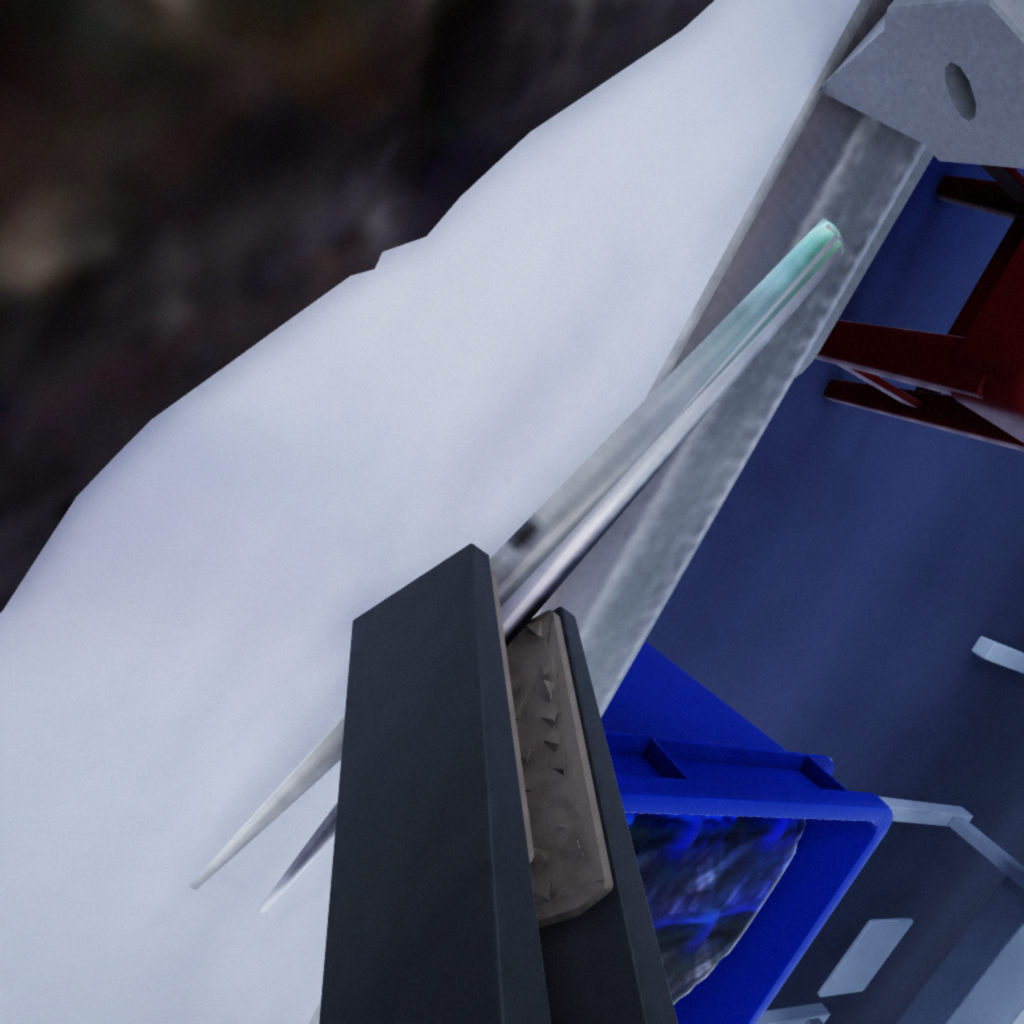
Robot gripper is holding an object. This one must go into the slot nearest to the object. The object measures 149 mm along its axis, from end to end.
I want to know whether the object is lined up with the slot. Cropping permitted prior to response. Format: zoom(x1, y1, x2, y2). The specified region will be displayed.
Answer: zoom(544, 0, 1024, 480)
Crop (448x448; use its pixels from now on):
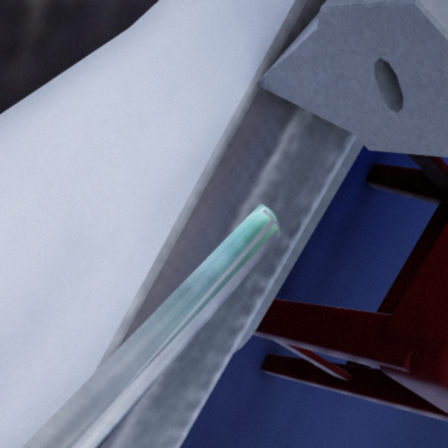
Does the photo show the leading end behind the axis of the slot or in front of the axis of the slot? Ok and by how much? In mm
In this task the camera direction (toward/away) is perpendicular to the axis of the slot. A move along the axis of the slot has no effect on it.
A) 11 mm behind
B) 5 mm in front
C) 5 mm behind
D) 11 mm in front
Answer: B
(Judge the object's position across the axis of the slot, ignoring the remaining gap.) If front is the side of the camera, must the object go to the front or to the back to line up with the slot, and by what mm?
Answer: To the back, 5 mm.
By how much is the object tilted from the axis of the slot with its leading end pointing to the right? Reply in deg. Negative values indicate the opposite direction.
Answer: +1
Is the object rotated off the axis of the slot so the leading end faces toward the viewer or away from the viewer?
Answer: toward
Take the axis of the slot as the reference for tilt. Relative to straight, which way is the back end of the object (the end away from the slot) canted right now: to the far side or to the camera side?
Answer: Far side
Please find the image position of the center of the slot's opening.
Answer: [388, 86]
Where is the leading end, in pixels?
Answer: [273, 216]
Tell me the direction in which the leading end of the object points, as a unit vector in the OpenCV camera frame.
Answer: [0.66, -0.74, -0.11]
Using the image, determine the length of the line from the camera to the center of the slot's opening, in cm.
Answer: 15.7 cm
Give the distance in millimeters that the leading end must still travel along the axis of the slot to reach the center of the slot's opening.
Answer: 31 mm
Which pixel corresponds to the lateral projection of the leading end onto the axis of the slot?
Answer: [264, 227]
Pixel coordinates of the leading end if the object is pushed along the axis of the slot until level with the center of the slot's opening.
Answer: [403, 69]
